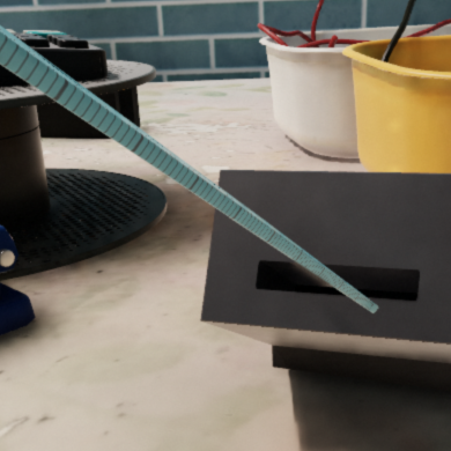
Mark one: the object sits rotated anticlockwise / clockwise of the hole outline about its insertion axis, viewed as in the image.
clockwise
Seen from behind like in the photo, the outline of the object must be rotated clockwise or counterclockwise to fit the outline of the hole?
counterclockwise
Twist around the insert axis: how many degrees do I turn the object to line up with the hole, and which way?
32.3°, counterclockwise
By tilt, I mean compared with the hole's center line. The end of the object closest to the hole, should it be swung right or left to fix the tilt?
It should be swung left.
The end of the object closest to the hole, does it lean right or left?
It leans right.
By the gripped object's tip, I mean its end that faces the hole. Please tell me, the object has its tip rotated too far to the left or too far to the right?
Too far to the right.
